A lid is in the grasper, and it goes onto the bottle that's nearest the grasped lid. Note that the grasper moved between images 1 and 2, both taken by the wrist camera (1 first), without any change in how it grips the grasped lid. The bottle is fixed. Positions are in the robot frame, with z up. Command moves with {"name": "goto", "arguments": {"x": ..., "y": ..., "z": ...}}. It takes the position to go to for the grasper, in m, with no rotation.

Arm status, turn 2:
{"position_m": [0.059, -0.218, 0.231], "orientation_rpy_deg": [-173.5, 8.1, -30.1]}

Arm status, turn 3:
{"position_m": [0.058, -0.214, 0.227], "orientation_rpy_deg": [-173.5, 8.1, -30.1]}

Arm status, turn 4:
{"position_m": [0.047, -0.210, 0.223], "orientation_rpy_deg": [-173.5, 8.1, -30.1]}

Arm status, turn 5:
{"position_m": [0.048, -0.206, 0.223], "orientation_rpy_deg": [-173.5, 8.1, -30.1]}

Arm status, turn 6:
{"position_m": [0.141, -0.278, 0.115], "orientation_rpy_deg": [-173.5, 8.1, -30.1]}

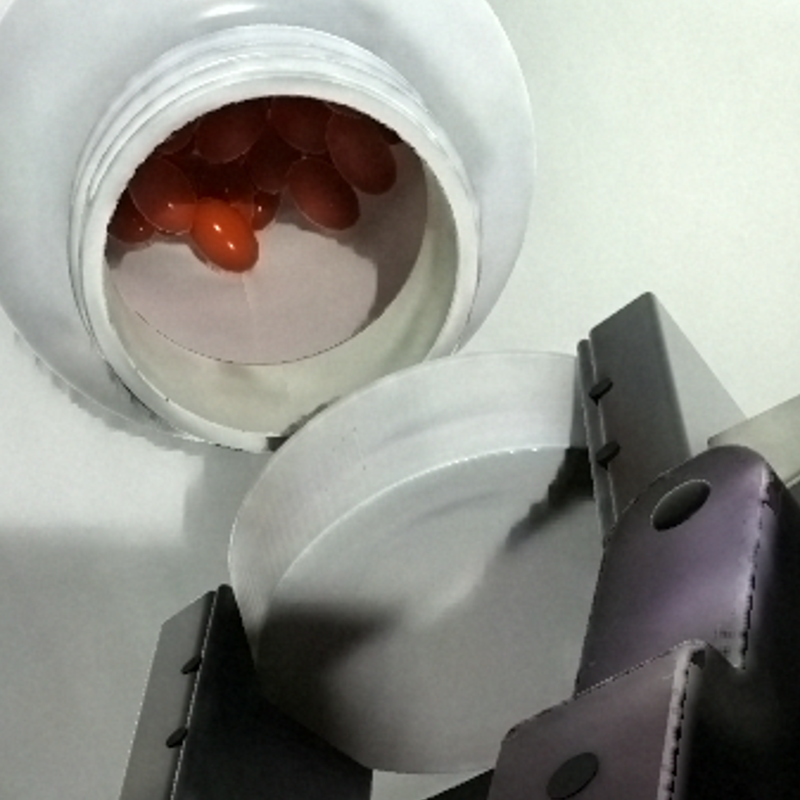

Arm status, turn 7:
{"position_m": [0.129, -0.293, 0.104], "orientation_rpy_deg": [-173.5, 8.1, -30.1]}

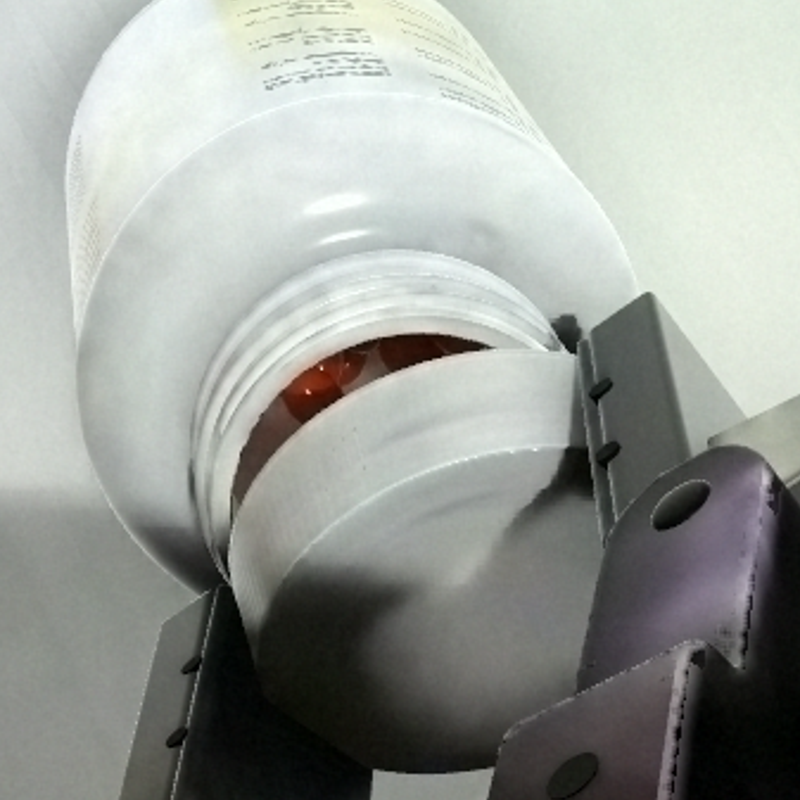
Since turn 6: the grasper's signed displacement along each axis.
[-0.012, -0.015, -0.011]

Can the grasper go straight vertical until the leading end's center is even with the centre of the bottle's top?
{"name": "goto", "arguments": {"x": 0.129, "y": -0.293, "z": 0.097}}

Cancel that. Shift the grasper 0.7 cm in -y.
{"name": "goto", "arguments": {"x": 0.129, "y": -0.300, "z": 0.104}}
